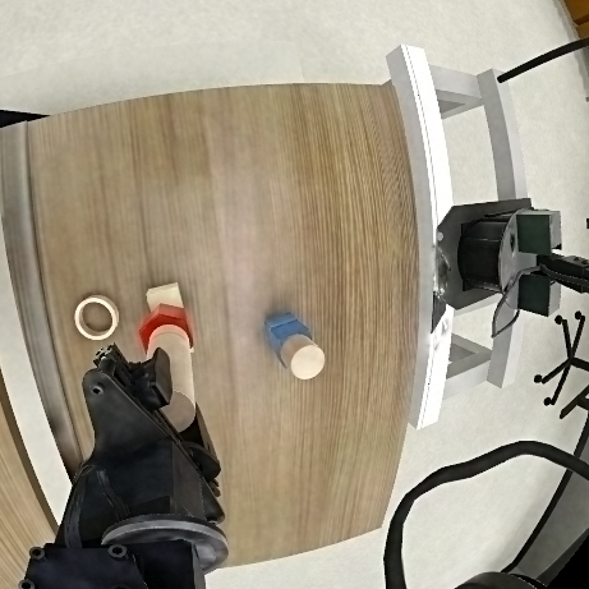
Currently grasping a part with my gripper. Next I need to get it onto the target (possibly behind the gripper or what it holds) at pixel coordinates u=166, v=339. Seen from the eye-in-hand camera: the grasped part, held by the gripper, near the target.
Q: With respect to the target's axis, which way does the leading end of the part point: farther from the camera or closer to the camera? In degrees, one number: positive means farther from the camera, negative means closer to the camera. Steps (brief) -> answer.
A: If it were straight, the part would be seen about 19° from end-on
It's seen about 24° from end-on
Its back end leans 24 - 19 = 5° farther from the camera, so its leading end points closer to the camera
Final answer: -5
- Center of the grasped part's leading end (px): [169, 342]
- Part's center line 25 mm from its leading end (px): [168, 357]
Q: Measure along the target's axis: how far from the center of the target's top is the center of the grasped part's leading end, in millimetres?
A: Hard to tell from this far: about 0 to 21 mm. A closer look would help.
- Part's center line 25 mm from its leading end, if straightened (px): [168, 354]
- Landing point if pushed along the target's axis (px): [169, 339]
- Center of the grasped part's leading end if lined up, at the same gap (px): [165, 342]
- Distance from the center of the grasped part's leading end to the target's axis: 2.6 mm
